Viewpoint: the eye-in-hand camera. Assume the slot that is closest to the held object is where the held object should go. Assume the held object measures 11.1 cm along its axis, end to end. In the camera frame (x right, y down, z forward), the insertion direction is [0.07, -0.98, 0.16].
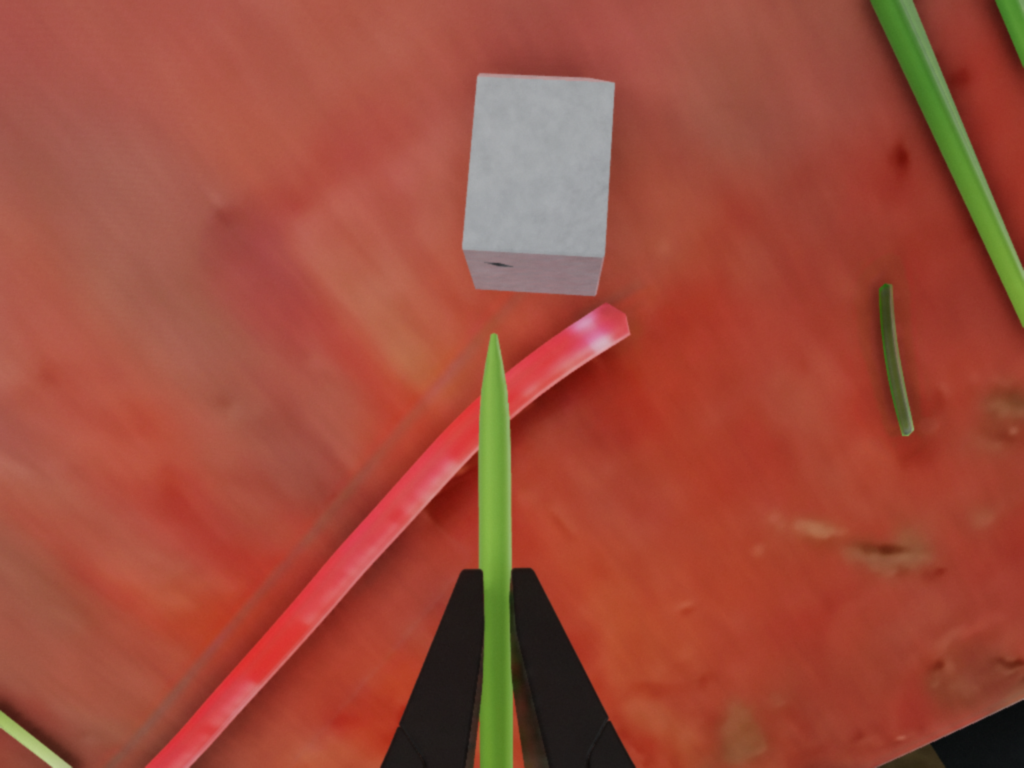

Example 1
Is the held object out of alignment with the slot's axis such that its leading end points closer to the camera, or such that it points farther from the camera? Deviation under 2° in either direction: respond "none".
Farther
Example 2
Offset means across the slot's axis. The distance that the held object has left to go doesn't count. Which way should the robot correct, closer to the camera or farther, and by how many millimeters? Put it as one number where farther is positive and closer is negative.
+2.4 mm
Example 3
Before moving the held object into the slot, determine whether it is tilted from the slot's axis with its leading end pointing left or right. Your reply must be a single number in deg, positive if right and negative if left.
-5
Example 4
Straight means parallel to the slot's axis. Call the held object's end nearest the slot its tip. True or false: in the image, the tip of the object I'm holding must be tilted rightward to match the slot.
True
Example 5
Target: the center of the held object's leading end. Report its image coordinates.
(494, 333)
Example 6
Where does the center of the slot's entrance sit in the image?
(499, 264)
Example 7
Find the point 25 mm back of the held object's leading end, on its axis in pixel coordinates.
(494, 452)
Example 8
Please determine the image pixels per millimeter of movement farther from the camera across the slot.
1.4
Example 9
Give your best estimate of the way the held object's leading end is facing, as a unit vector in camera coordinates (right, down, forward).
[-0.01, -0.98, 0.20]
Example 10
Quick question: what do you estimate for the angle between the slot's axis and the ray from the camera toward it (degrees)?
72
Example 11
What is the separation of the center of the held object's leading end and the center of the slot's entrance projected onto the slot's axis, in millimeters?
15.7
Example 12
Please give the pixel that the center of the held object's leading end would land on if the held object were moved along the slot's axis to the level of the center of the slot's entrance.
(499, 261)
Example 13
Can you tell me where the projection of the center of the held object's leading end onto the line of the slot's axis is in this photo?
(493, 335)
